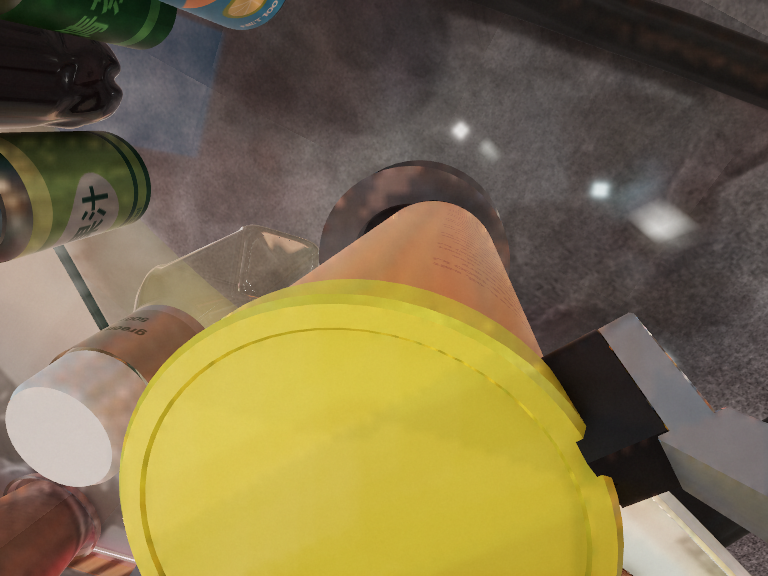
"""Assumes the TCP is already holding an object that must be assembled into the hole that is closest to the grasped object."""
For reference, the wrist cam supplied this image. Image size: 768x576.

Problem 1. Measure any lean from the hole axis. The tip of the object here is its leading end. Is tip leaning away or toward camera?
away
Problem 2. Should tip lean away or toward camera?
toward
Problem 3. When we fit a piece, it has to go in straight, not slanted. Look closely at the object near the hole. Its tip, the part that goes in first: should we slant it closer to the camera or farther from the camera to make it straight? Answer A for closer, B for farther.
A
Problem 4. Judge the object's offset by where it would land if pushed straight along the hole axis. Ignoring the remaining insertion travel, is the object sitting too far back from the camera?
No.
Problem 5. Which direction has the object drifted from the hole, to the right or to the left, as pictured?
It has drifted to the right.
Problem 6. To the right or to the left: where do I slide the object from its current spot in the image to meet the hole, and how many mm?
To the left, 11.2 mm
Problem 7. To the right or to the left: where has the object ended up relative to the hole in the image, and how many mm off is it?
To the right, 11.2 mm
